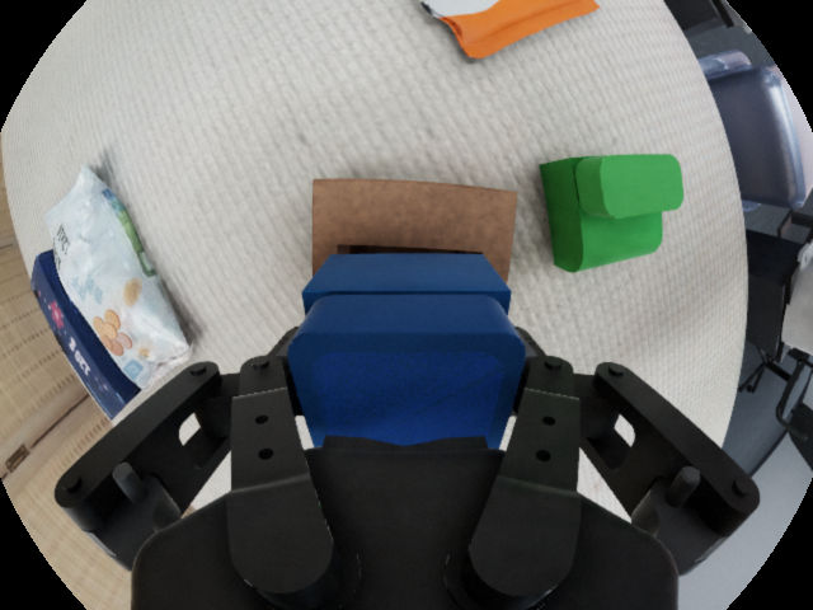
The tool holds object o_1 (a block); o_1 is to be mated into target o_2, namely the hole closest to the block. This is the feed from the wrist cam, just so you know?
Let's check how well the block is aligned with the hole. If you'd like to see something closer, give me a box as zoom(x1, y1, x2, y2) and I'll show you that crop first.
zoom(280, 200, 540, 460)
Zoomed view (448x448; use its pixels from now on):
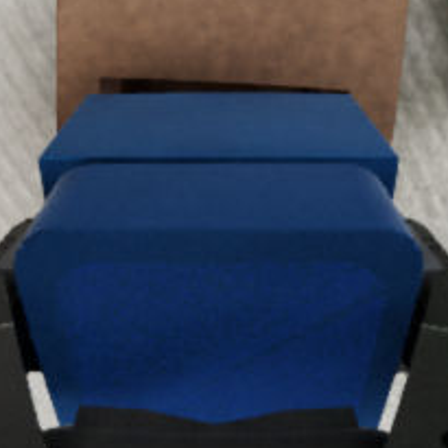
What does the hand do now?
Tilt the block's rear end 7° to the near side, pivoting on its leading end. Twist it 3° clockwise, as seen from its rear end. Then push it straight in.
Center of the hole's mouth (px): [218, 201]
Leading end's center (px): [219, 210]
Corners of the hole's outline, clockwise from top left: [99, 77], [349, 91], [319, 305], [104, 297]
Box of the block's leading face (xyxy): [86, 94, 351, 303]
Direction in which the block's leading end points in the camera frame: [0.00, -0.44, 0.90]
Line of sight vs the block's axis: 30°
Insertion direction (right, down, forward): [-0.02, -0.33, 0.95]
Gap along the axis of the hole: 7.3 mm
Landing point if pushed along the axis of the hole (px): [218, 200]
